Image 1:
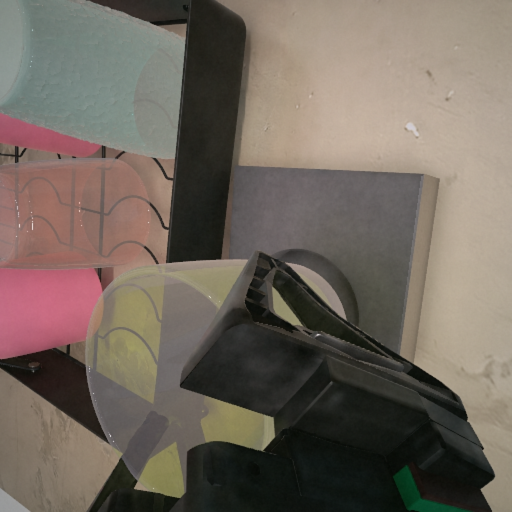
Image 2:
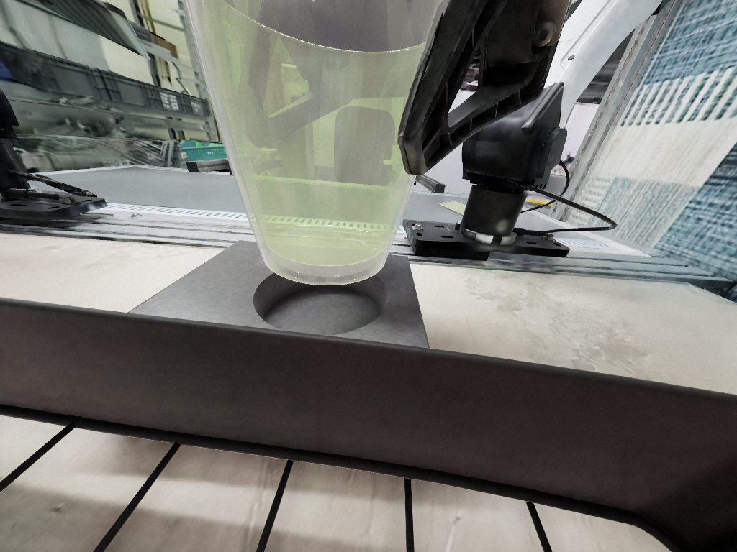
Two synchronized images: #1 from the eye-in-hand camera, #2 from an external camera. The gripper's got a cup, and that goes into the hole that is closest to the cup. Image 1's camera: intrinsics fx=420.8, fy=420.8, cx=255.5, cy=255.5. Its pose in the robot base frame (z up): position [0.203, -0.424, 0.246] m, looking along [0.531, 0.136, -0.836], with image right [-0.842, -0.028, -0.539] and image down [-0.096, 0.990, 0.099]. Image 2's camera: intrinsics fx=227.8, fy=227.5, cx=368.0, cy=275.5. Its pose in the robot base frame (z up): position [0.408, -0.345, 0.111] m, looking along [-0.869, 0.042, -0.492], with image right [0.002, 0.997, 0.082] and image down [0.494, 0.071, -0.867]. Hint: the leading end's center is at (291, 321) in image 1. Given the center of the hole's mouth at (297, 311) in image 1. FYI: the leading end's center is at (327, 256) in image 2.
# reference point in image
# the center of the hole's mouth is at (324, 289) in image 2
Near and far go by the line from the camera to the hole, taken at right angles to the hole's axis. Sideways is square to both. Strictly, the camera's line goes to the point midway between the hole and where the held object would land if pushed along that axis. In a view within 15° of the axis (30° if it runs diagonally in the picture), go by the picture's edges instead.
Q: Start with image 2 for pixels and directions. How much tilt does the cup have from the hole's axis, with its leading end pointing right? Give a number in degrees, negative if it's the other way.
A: -1.3
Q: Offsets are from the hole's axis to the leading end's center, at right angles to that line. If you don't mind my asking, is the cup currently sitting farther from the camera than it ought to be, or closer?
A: farther
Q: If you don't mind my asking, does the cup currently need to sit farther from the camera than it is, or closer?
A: closer
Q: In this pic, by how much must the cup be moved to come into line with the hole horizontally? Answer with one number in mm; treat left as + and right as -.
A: +1.6 mm
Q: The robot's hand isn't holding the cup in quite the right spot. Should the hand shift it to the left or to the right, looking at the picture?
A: It should shift it to the left.
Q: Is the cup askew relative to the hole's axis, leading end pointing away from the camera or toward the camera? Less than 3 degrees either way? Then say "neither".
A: neither
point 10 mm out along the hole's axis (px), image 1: (289, 315)
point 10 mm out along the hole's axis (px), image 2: (324, 273)
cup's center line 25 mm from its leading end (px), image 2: (327, 208)
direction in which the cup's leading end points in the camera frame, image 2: [-0.11, 0.87, 0.49]
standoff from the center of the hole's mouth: 17.5 mm
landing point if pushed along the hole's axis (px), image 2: (327, 284)
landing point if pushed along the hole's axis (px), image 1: (306, 314)
